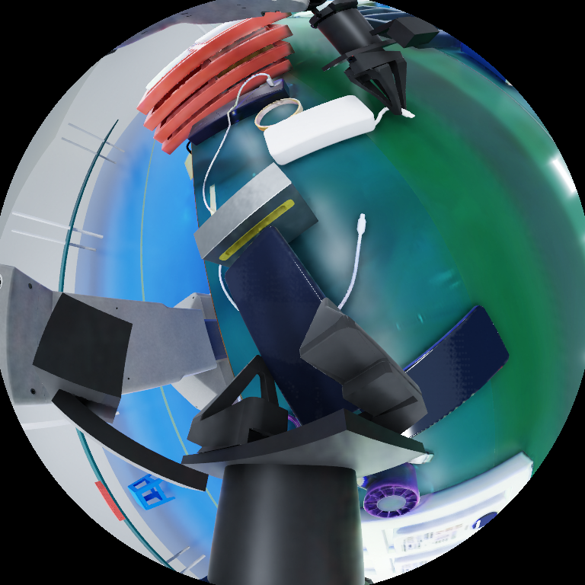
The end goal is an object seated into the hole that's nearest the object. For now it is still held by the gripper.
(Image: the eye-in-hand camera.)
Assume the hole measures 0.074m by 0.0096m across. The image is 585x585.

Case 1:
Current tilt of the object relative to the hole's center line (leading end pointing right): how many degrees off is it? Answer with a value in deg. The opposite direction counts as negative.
-2.2

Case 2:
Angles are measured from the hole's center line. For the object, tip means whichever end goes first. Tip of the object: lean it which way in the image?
Right

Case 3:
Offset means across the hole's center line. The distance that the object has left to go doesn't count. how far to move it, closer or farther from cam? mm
closer, 8.8 mm

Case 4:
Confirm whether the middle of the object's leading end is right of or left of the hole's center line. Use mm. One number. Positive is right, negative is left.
-15.2

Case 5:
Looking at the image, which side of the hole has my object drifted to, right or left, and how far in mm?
Left, 15.2 mm

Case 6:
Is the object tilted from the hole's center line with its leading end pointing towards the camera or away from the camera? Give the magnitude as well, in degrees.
6.1 degrees away

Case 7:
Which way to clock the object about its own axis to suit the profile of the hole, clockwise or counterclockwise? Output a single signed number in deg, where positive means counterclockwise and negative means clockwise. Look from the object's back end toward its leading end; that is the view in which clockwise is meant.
-7.1

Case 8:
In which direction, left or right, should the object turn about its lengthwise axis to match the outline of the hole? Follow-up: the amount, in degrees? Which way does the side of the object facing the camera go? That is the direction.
7.1 degrees right

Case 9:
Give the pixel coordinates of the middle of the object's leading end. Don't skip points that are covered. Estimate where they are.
[246, 250]

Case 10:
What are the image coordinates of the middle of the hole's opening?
[254, 231]

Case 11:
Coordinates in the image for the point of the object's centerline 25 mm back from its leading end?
[257, 270]

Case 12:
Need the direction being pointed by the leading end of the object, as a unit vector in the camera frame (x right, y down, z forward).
[-0.49, -0.78, 0.39]

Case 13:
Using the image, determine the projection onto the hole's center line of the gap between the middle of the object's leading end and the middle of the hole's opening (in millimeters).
10.0

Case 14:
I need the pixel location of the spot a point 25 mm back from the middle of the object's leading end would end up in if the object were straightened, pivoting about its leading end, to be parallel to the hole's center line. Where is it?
[257, 271]

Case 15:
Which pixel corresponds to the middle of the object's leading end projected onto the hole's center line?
[258, 238]

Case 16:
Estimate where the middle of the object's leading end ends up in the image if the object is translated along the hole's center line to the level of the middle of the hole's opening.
[242, 243]
